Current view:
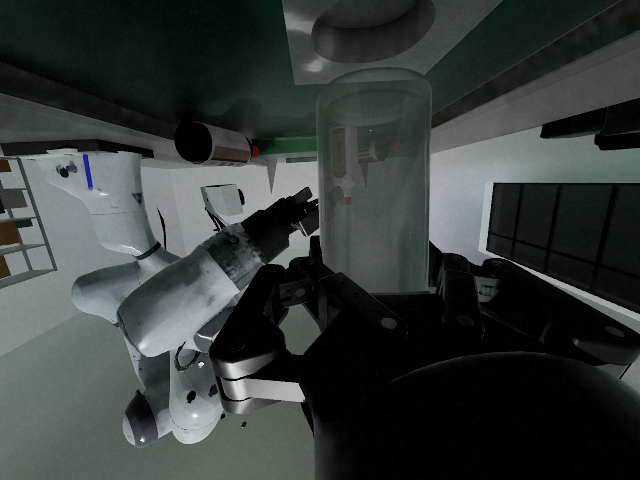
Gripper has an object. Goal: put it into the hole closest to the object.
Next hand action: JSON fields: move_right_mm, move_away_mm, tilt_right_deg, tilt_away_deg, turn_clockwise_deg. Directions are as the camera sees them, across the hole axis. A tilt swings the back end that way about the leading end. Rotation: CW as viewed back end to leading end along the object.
{"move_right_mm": -0.2, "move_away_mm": -0.5, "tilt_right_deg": 0, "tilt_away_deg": 7, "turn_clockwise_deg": 0}
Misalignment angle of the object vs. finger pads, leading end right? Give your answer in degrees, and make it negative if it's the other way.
-1
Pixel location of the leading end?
(370, 97)
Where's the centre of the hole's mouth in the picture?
(369, 35)
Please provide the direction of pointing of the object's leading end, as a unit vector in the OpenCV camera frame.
[-0.03, -0.99, -0.11]
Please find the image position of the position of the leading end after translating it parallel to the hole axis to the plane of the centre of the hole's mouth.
(369, 35)
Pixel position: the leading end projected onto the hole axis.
(369, 97)
